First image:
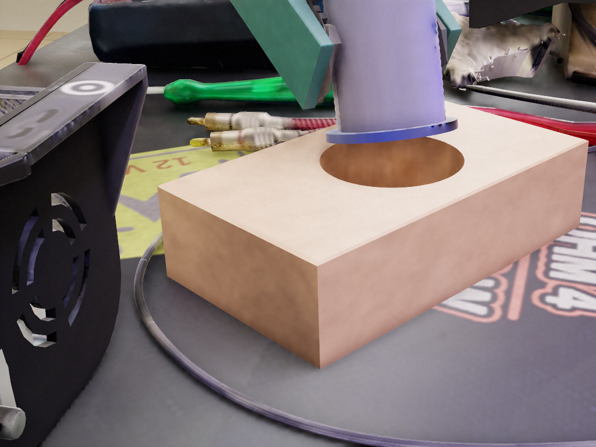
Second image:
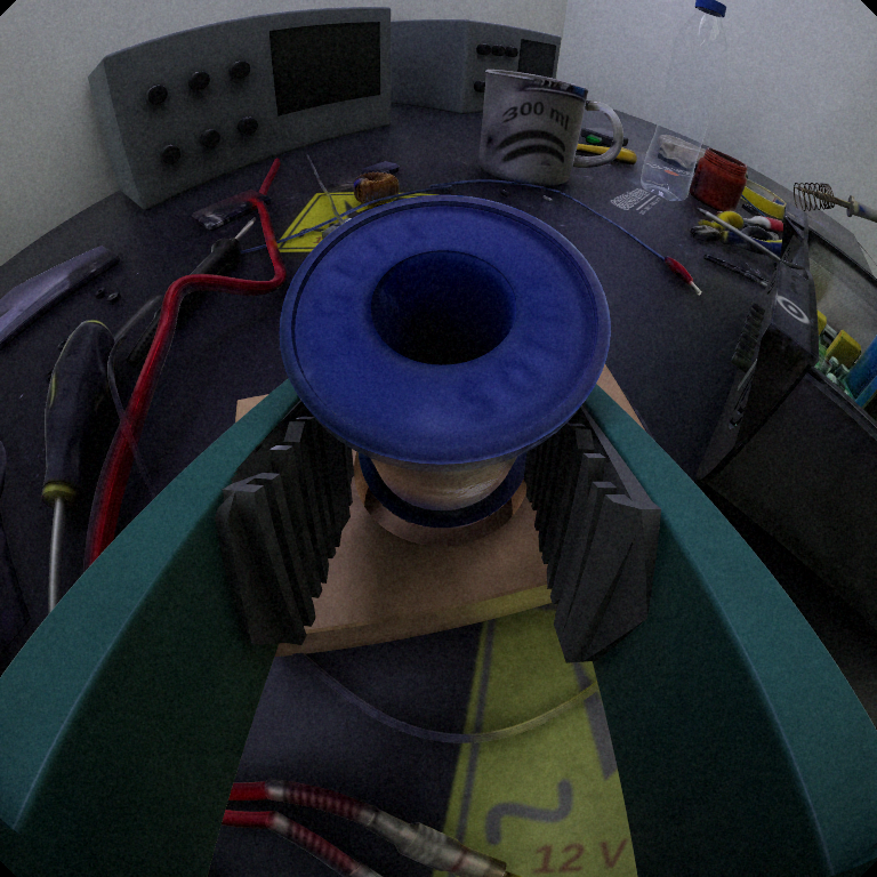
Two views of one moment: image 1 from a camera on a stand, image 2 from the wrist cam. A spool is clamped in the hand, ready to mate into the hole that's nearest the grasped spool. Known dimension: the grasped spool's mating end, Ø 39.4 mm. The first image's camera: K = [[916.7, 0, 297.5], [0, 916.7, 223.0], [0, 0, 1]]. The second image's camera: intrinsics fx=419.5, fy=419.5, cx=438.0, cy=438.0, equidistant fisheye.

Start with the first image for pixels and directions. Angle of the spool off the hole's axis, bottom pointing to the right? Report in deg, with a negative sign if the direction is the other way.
6

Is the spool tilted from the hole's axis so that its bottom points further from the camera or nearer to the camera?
nearer

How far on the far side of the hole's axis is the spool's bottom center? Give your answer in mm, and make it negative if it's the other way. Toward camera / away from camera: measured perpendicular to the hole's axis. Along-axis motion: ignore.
-0.2
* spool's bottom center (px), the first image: (391, 133)
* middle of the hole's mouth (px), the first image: (391, 158)
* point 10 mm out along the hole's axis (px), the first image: (391, 127)
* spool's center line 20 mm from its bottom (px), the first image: (385, 66)
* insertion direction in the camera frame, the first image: [0.03, 0.90, 0.44]
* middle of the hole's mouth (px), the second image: (442, 463)
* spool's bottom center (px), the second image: (444, 444)
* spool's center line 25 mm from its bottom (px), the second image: (443, 397)
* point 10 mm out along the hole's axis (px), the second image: (444, 440)
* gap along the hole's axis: 8.1 mm
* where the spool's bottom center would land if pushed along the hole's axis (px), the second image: (442, 463)
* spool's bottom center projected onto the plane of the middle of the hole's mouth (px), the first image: (391, 158)
